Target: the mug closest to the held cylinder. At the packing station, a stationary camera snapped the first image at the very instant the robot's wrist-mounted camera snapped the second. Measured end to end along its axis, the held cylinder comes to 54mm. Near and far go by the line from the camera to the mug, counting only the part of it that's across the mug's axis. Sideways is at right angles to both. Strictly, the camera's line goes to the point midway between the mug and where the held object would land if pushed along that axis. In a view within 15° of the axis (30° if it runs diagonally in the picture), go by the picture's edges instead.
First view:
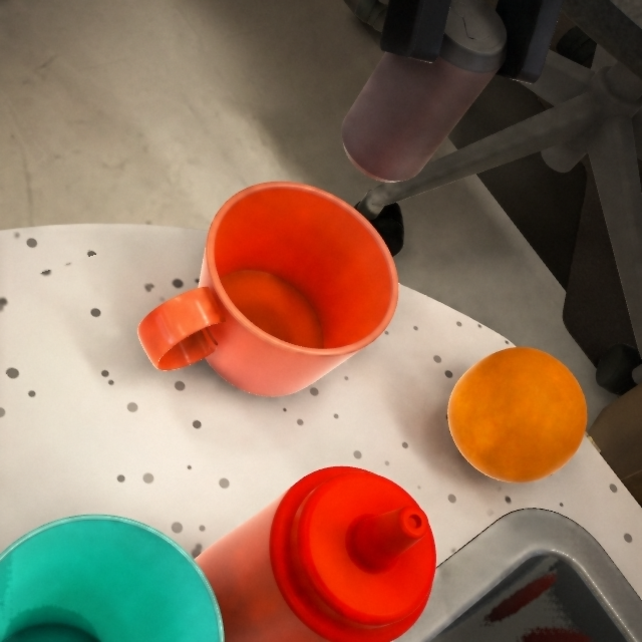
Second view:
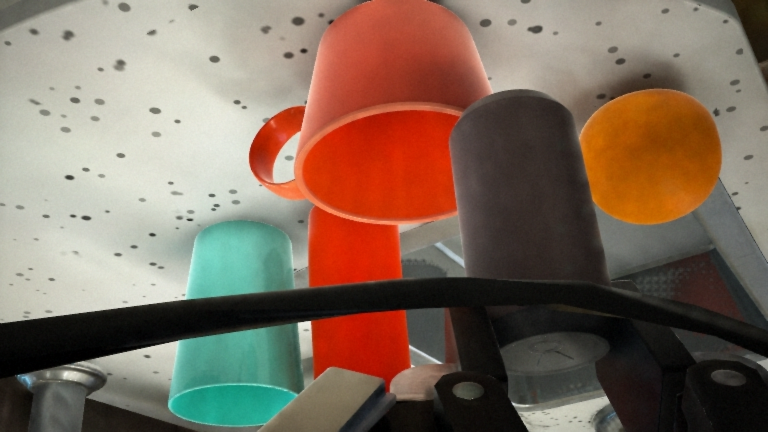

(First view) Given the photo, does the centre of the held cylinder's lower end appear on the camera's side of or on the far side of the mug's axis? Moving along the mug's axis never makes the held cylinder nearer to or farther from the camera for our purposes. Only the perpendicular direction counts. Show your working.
The first view: leading end at [378, 151], mug at [305, 265]
The second view: leading end at [509, 121], mug at [404, 171]
Let g be the gap along the axis, d the offset away from the first view's camera, and s the offset to the right in the first view
s ≈ -0.8 mm
In the first view it looks 40.6 mm out along the axis: 0.64 g + 0.77 d = 40.6
In the second view it looks -9.1 mm out along the axis: 0.84 g - 0.45 d + 0.31 s = -9.1
Solving: g = 12.3 mm, d = 42.5 mm
Answer: far side
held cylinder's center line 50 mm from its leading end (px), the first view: [460, 31]
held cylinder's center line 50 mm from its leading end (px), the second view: [546, 334]
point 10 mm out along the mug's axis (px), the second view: [407, 203]
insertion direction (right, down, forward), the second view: [-0.05, -0.86, 0.51]
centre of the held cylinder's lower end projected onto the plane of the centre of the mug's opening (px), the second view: [502, 78]
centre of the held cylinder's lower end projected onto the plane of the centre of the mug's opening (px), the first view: [361, 175]
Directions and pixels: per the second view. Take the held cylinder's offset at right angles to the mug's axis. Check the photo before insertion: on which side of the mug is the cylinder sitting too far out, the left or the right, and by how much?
The right, 26.1 mm
